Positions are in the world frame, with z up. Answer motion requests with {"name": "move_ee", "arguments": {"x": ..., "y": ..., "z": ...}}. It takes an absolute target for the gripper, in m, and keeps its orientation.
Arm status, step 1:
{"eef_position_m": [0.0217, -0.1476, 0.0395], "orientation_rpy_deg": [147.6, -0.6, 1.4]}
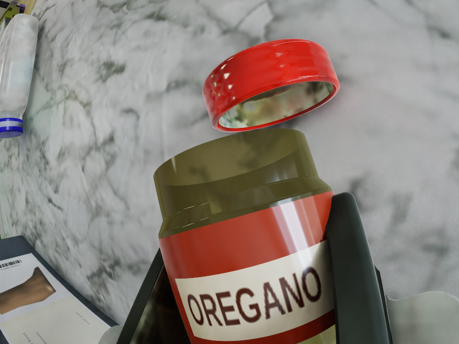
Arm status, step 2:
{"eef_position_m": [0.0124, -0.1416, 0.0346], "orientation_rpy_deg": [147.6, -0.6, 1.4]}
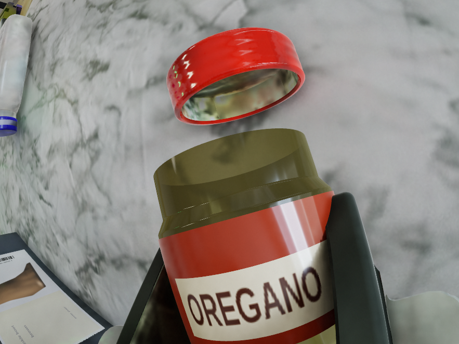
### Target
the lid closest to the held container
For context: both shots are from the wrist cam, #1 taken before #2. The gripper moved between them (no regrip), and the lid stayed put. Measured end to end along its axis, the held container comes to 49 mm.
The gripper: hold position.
{"name": "move_ee", "arguments": {"x": 0.0124, "y": -0.1416, "z": 0.0346}}

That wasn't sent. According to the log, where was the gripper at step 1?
[0.0217, -0.1476, 0.0395]

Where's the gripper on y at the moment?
-0.1416 m
